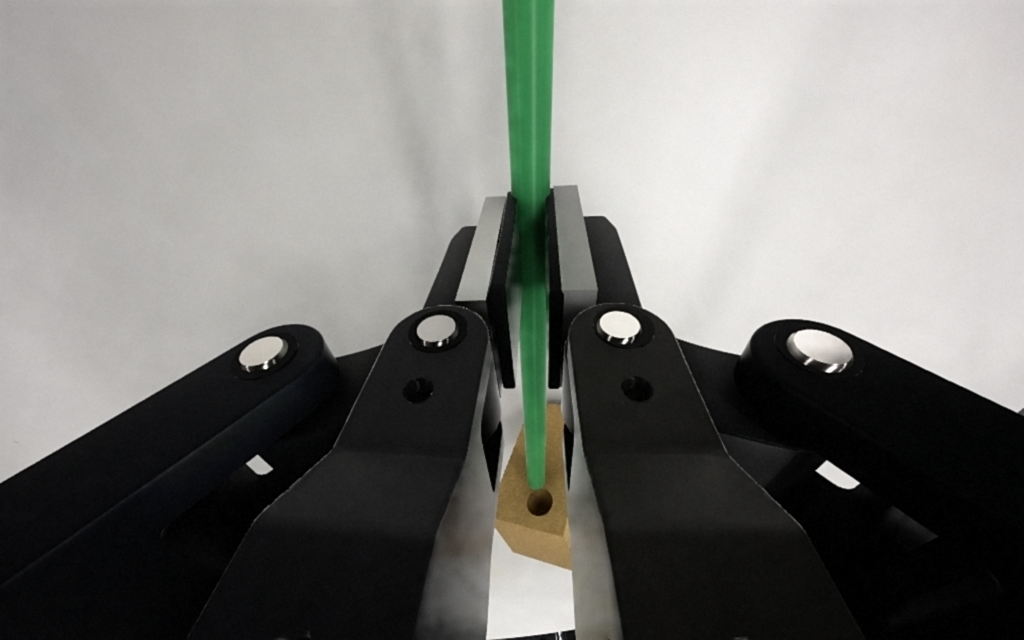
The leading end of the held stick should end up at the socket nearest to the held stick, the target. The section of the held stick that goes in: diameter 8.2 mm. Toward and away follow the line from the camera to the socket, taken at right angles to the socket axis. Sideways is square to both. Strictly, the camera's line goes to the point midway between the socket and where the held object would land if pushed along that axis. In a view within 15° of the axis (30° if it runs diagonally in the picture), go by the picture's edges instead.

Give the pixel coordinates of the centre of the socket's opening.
(539, 502)
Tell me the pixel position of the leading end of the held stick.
(536, 480)
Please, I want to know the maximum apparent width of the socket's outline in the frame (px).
28 px
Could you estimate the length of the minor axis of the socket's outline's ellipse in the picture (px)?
25 px
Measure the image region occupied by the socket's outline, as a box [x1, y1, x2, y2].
[526, 489, 552, 516]
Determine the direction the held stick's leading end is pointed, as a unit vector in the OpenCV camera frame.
[0.05, 0.74, 0.67]
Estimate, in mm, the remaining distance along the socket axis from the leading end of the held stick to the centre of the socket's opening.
4.6 mm
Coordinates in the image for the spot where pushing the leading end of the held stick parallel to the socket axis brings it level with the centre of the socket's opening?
(538, 485)
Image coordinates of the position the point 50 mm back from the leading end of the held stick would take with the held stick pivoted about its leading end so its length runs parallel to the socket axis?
(500, 411)
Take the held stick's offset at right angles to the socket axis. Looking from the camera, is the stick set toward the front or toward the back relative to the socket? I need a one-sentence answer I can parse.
It is set toward the back.
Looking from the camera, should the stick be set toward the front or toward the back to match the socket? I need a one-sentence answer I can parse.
It should be set toward the front.
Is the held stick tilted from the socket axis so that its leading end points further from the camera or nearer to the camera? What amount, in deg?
Further, 12°
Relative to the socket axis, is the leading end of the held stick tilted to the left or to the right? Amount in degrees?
Left, 11°
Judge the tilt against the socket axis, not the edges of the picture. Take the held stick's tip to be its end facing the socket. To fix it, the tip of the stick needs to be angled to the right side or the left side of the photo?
It needs to be angled to the right side.
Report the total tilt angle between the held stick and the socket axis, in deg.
16°
